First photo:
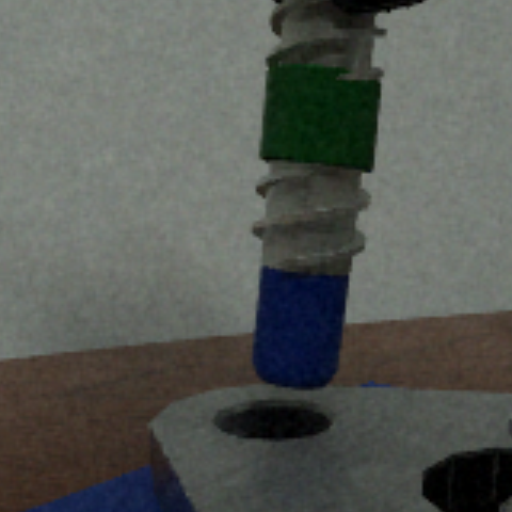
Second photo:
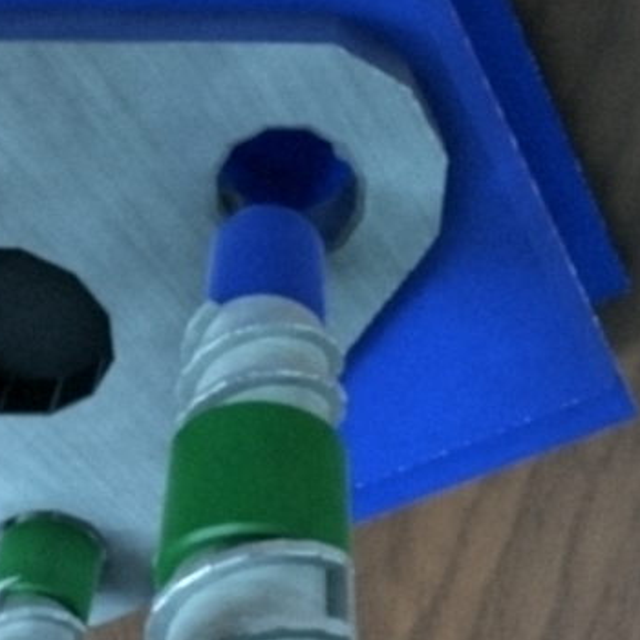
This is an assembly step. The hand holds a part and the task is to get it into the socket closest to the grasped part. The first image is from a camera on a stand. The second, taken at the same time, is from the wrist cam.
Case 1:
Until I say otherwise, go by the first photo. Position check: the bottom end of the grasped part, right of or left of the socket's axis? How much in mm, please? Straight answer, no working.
Right, 3.3 mm
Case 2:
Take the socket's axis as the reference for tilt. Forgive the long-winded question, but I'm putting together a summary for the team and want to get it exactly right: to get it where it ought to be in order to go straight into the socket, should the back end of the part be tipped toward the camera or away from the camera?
Toward
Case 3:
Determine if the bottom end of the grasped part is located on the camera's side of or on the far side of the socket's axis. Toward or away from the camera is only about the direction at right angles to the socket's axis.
Camera's side
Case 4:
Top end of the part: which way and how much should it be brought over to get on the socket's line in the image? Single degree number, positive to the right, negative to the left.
-8°
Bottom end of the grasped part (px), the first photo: (292, 380)
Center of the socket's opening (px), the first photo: (275, 418)
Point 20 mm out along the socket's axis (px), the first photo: (272, 312)
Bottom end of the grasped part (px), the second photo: (268, 239)
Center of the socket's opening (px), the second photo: (286, 197)
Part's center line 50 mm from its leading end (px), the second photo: (255, 542)
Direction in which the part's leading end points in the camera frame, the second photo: [0.01, -0.69, 0.73]
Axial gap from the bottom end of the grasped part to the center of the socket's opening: 7.7 mm
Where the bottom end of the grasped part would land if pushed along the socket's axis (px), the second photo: (269, 213)
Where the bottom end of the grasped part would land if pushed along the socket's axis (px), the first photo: (293, 420)
